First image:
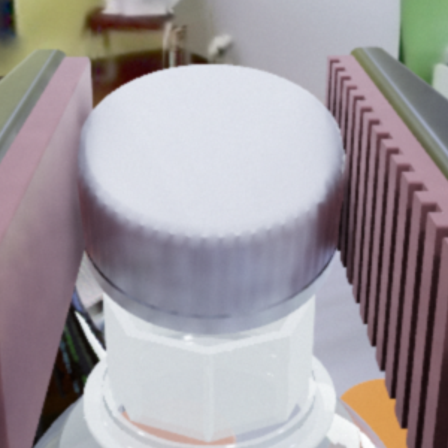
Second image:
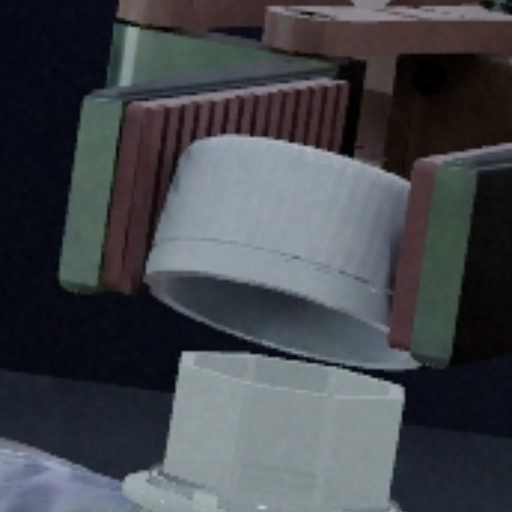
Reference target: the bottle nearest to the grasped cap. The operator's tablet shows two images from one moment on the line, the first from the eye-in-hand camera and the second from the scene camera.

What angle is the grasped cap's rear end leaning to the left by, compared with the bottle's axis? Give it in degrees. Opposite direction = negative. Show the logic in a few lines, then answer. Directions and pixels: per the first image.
Bottom at (210, 233)
10 mm back along its center line: (210, 171)
If it were straight, that would be at (210, 155)
The difference has a component of 0.3 px to the right
At about 8.73 px/mm, that's 0.3 / 8.73 = 0.0 mm
Its rear end leans asin(0.0 / 10) = 0° that way
Answer: 0

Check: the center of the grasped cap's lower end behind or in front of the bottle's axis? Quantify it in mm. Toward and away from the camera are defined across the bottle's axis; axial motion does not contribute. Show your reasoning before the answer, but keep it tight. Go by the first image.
The first image: bottom at (210, 233), bottle at (209, 294)
The second image: bottom at (283, 320), bottle at (292, 375)
Let g be the gap along the axis, d the offset away from the first image's camera, and s the offset to the right in the first image
s ≈ 0.2 mm
In the first image it looks 7.3 mm out along the axis: 0.87 g + 0.5 d = 7.3
In the second image it looks 5.5 mm out along the axis: 0.99 g - 0.12 d + 0.05 s = 5.5
Solving: g = 6.0 mm, d = 4.1 mm
Answer: behind, 4.1 mm

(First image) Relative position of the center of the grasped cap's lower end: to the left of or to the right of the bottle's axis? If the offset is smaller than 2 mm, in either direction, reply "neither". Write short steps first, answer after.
Bottom at (210, 233), bottle at (209, 294)
Gap along the axis ≈ 6.0 mm
Pushed straight on, it lands at (210, 277)
Its miss has a component of 1.6 px to the right
Scale that way ≈ 8.26 px/mm
Offset = 1.6 / 8.26 = 0.2 mm
Answer: neither

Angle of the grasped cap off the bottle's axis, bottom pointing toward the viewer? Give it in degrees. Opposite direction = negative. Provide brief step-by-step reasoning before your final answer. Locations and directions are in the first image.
If it were straight, the grasped cap would be seen about 64° from end-on
It's seen about 44° from end-on
Its rear end leans 64 - 44 = 20° toward the viewer, so its bottom points away from the viewer
Answer: -20
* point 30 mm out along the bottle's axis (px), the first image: (208, 46)
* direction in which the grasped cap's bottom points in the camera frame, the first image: [0.00, 0.73, 0.68]
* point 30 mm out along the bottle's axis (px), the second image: (336, 90)
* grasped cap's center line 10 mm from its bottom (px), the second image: (310, 229)
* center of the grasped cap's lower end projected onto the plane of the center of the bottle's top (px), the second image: (275, 377)
